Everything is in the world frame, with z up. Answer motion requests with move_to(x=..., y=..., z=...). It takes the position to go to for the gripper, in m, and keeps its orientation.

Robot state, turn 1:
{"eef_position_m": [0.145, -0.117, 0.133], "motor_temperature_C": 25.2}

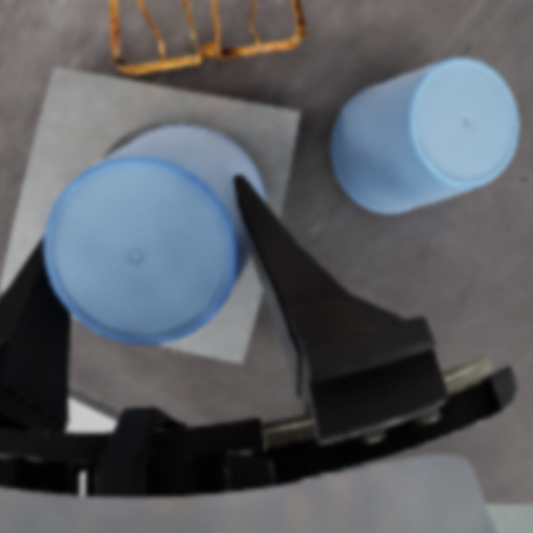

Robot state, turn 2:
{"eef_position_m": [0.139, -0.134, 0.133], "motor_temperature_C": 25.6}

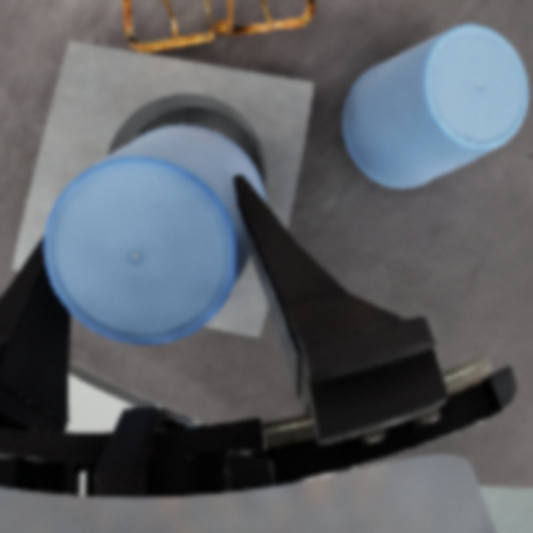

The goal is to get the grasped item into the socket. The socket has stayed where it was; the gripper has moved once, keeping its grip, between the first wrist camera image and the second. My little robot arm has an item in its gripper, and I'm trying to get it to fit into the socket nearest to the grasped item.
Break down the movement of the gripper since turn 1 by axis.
[-0.006, -0.017, 0.000]
